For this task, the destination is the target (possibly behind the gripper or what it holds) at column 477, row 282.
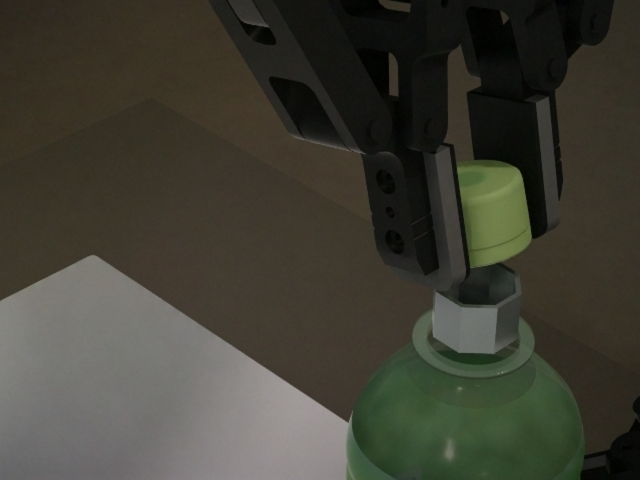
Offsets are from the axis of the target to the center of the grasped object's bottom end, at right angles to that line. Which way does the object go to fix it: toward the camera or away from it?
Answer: Away from the camera, 2.6 mm.

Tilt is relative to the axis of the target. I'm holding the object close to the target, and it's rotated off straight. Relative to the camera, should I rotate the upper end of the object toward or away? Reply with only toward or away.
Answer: toward

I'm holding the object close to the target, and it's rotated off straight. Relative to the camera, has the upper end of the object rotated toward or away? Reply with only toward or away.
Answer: away

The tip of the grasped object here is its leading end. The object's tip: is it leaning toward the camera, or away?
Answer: toward

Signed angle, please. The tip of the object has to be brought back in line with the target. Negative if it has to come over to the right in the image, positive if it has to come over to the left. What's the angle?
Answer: 12°

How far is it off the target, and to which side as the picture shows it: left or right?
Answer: 1.5 mm to the left
